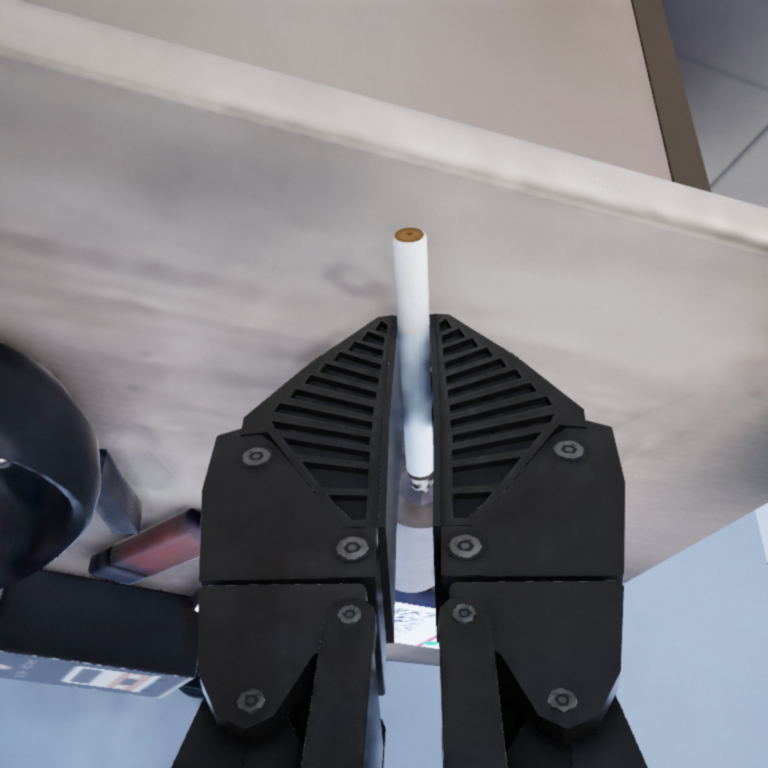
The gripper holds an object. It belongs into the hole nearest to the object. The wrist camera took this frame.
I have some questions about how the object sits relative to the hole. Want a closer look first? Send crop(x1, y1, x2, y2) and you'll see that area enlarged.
crop(330, 370, 480, 520)
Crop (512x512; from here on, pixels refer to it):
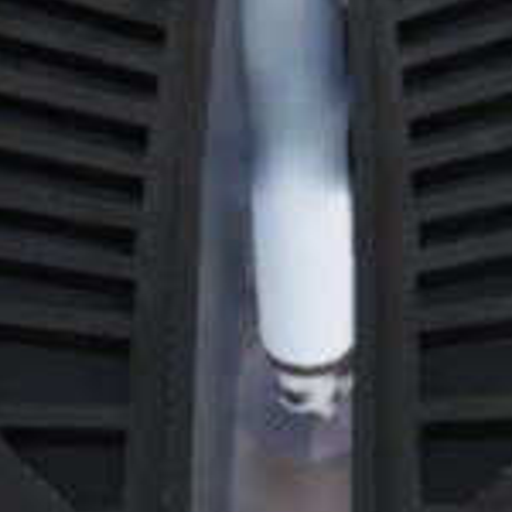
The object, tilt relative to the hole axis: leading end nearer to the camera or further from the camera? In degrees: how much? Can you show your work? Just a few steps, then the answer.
Leading end at (311, 402)
30 mm back along its center line: (296, 84)
If it were straight, that would be at (338, 197)
The difference has a component of 118.7 px further from the camera
At about 13.58 px/mm, that's 118.7 / 13.58 = 8.7 mm
Its back end leans asin(8.7 / 30) = 17° that way, so its leading end points nearer to the camera
=> nearer, 17°
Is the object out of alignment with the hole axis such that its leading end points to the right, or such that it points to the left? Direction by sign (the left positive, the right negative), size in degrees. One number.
-7
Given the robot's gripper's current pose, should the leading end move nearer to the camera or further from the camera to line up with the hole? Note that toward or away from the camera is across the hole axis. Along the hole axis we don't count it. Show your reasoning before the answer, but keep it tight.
Leading end at (311, 402), hole at (304, 391)
Gap along the axis ≈ 2.5 mm
Pushed straight in, it lands at (309, 417)
Its miss has a component of 25.0 px nearer to the camera
Scale that way ≈ 12.6 px/mm
Offset = 25.0 / 12.6 = 2.0 mm
=> further
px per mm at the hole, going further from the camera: 12.5
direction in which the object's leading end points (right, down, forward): [0.06, 0.77, 0.64]
